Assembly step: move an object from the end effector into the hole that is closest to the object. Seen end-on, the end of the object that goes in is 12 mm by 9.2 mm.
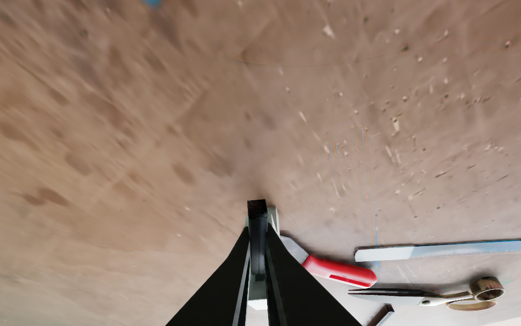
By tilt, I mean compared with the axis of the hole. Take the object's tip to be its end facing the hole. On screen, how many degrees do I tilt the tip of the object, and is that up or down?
7.5°, up
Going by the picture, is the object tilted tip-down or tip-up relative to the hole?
tip-down
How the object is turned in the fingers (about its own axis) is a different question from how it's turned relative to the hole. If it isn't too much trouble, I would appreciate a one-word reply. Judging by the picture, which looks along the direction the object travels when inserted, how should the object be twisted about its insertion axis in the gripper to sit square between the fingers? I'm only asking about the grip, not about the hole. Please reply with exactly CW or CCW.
CW
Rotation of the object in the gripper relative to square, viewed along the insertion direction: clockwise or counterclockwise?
Counterclockwise
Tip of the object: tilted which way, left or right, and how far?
11.7° to the left
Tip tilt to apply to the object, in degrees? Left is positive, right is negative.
-11.7°
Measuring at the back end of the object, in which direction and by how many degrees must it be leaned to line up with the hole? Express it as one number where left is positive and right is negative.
+11.7°
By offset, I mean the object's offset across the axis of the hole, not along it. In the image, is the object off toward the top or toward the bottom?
Top
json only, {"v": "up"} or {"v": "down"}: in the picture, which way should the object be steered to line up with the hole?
{"v": "down"}
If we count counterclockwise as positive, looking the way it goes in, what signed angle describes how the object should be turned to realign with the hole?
-5.3°
